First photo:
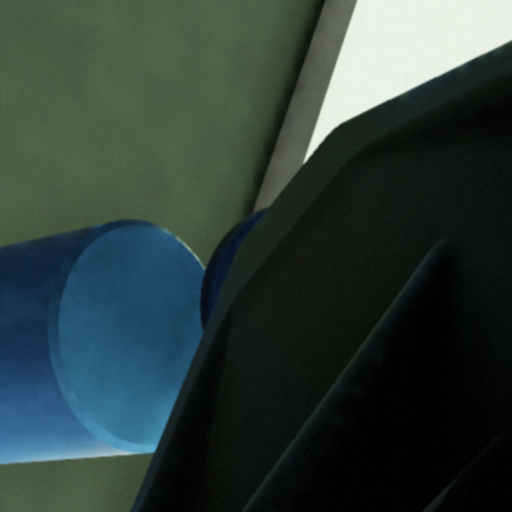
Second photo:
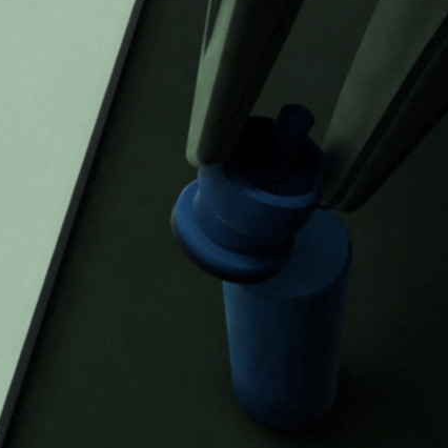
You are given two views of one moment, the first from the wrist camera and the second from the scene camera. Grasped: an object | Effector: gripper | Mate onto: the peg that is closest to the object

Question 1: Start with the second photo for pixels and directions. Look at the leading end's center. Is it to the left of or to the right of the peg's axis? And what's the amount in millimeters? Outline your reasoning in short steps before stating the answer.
Leading end at (227, 236), peg at (283, 243)
Gap along the axis ≈ 7.6 mm
Pushed straight on, it lands at (230, 264)
Its miss has a component of 54.3 px left
Scale that way ≈ 8.29 px/mm
Offset = 54.3 / 8.29 = 6.6 mm
Answer: Left, 6.6 mm
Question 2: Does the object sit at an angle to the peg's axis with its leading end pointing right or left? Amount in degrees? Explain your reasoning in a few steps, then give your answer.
Leading end at (227, 236)
20 mm back along its center line: (290, 127)
If it were straight, that would be at (219, 144)
The difference has a component of 71.5 px right
At about 9.98 px/mm, that's 71.5 / 9.98 = 7.2 mm
Its rear end leans asin(7.2 / 20) = 21° that way, so its leading end points left
Answer: Left, 21 degrees
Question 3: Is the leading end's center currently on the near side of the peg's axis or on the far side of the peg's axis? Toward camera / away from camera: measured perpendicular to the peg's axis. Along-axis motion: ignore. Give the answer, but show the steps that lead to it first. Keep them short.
The second photo: leading end at (227, 236), peg at (283, 243)
The first photo: leading end at (296, 308), peg at (145, 333)
Let g be the gap along the axis, d the offset away from the second photo's camera, and s the offset to the right in the second photo
s ≈ -6.5 mm
In the second photo it looks 0.6 mm out along the axis: 0.48 g + 0.88 d + 0.05 s = 0.6
In the first photo it looks 10.4 mm out along the axis: 0.66 g - 0.3 d - 0.69 s = 10.4
Solving: g = 7.6 mm, d = -3.1 mm
Answer: Near side
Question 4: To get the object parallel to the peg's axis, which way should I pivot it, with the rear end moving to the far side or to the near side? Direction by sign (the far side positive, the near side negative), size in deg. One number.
-9
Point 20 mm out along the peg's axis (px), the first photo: (360, 301)
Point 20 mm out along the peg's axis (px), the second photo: (284, 157)
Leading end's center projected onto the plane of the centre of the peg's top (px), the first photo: (220, 319)
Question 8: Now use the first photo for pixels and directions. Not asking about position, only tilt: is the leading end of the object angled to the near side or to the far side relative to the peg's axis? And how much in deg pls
Far side, 23 degrees
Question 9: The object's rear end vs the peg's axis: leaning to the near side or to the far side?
Near side
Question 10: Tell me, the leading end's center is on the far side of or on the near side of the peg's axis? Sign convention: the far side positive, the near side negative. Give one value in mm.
7.3
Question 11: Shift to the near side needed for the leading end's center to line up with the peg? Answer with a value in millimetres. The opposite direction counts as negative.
7.3
